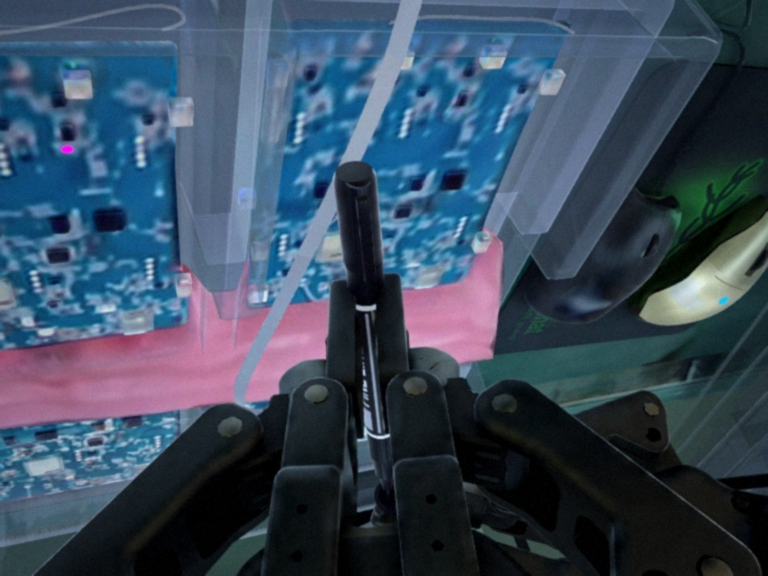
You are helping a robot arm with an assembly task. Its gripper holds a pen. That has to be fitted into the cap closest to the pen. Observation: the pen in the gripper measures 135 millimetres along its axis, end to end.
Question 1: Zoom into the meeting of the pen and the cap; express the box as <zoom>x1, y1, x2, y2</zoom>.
<zoom>340, 420, 440, 520</zoom>
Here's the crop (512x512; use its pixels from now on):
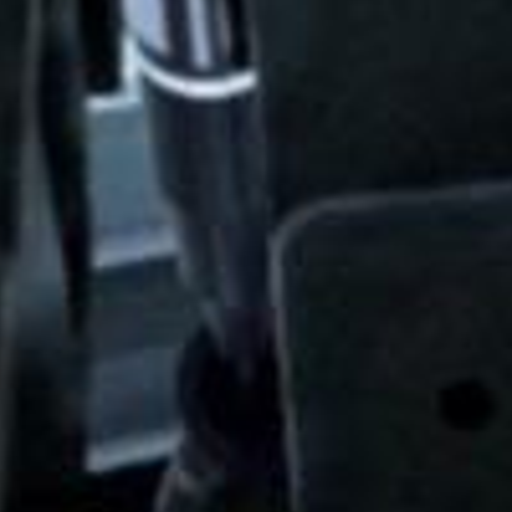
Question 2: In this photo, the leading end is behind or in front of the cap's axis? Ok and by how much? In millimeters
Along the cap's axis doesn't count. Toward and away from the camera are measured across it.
Behind, 0.1 mm
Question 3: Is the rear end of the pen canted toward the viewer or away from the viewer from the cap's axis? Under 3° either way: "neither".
Away
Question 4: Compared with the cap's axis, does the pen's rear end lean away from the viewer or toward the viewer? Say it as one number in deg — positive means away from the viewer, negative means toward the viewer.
14
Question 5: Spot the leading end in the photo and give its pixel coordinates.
x=247, y=380
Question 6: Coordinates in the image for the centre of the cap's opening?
x=255, y=383
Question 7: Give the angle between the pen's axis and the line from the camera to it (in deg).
31°
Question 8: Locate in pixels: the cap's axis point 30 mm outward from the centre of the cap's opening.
x=242, y=234
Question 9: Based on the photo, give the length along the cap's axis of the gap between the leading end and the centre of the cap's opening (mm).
0.5 mm
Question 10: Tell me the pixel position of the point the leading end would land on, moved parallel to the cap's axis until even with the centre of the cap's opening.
x=248, y=383
